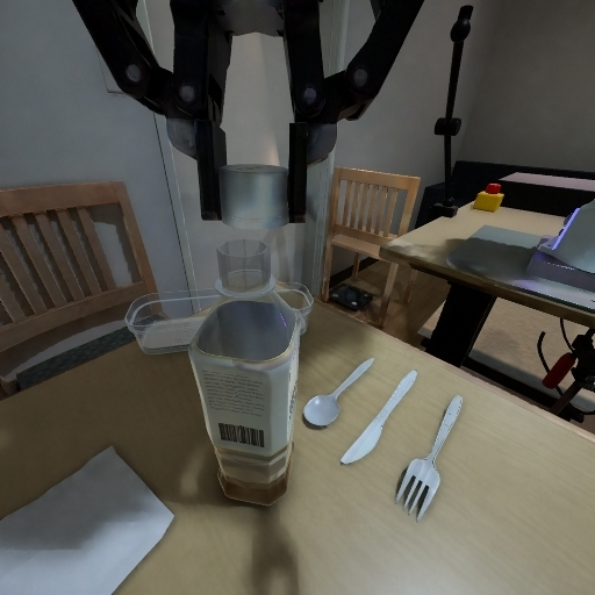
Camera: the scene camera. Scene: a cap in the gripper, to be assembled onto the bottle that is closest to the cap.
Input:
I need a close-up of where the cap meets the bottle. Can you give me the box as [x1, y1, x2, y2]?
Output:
[180, 130, 340, 290]
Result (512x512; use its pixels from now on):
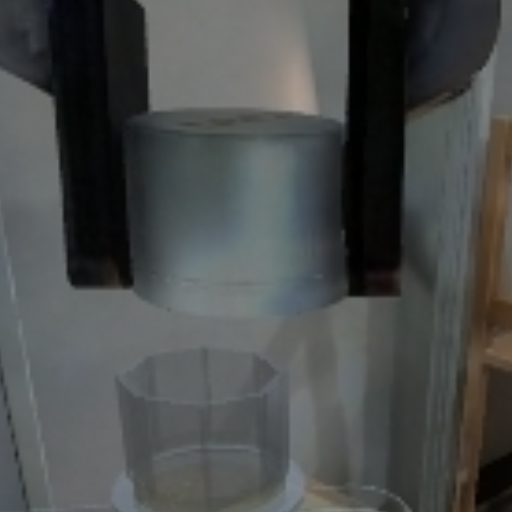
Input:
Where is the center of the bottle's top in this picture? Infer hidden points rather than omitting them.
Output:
(203, 372)
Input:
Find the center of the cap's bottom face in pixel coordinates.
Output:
(245, 283)
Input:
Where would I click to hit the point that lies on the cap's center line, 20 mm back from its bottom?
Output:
(240, 133)
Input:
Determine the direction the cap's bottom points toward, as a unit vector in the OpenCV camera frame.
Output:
[-0.04, 0.85, 0.53]
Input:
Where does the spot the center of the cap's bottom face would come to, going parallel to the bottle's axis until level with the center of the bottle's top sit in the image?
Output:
(249, 380)
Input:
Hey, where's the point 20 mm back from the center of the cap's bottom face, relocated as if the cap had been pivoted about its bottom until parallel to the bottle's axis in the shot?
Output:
(240, 133)
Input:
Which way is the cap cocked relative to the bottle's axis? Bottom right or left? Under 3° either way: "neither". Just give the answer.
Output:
neither
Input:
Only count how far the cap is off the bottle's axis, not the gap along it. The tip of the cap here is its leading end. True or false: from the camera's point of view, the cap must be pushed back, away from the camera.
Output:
True
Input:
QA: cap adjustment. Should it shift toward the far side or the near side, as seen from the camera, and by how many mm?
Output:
Far side, 3.6 mm
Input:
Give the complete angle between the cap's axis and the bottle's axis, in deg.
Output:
1°
